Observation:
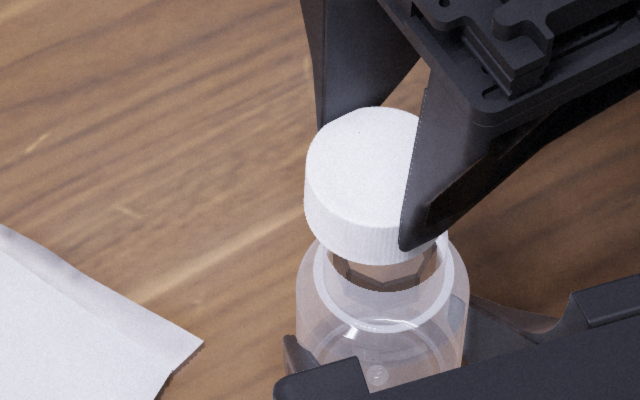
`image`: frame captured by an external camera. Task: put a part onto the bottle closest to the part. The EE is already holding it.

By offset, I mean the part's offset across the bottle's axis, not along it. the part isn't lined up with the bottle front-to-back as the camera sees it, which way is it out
back, away from the camera
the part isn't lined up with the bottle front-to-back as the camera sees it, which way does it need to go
forward, toward the camera
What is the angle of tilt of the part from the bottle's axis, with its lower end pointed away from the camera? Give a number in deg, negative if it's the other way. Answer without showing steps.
-3
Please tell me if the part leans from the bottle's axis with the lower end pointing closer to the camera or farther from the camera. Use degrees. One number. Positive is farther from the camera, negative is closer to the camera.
-3
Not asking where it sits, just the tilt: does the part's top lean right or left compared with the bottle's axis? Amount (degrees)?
right, 1°
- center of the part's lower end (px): (376, 204)
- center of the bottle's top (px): (385, 242)
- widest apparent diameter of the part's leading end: 145 px
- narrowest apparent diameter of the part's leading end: 120 px
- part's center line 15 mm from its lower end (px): (379, 171)
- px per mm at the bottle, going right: 3.9
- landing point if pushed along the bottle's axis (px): (375, 211)
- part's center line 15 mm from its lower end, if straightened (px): (377, 173)
